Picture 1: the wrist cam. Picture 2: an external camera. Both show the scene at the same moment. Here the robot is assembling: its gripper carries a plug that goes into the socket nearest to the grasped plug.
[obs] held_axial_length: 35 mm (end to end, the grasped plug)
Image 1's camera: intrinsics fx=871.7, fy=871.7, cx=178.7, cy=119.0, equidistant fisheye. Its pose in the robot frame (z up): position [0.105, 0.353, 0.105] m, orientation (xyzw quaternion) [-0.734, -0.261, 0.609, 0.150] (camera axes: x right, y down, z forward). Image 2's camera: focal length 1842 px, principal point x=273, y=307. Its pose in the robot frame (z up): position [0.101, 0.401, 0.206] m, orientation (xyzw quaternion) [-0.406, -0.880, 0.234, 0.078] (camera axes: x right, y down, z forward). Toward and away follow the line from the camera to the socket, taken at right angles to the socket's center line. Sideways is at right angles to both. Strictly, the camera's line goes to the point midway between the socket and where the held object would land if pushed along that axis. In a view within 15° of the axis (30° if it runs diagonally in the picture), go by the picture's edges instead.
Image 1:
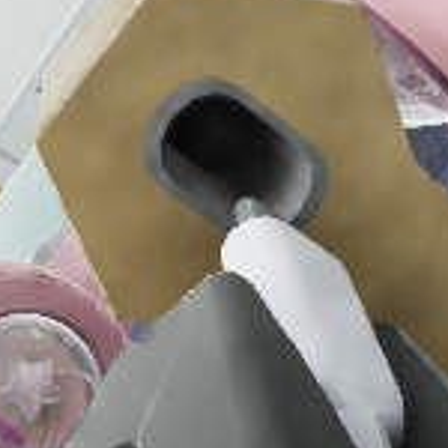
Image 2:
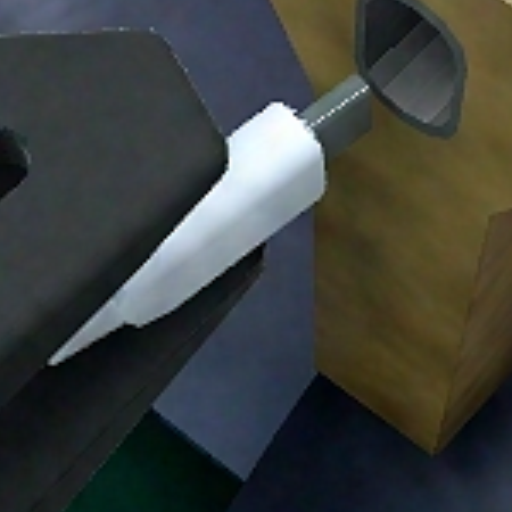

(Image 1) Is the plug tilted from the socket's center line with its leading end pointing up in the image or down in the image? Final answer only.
Up
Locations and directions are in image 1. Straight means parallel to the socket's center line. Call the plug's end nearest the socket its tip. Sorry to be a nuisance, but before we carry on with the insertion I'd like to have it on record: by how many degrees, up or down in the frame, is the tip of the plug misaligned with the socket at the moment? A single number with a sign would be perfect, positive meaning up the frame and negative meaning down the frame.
+11.0°
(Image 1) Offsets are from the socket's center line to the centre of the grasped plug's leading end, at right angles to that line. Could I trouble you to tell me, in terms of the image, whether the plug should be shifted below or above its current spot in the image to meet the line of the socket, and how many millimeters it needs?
Above, 5 mm
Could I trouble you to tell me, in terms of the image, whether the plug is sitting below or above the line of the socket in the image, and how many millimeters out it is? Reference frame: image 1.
Below, 5 mm
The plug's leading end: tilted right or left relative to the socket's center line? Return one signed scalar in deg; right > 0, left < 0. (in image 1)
+2.5
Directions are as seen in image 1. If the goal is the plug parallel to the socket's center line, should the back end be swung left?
No
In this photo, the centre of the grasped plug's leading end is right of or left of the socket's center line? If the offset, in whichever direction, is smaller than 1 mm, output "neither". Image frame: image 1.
Right
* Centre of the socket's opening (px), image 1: x=237, y=165
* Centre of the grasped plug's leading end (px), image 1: x=271, y=226
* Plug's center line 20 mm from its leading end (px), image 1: x=319, y=366
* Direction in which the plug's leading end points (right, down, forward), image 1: [-0.08, -0.39, 0.92]
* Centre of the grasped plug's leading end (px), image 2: x=362, y=102
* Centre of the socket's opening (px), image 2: x=408, y=62
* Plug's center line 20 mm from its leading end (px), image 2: x=177, y=241
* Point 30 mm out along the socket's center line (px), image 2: x=162, y=308
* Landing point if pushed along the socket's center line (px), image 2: x=384, y=81
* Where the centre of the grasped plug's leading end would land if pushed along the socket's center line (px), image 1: x=264, y=216
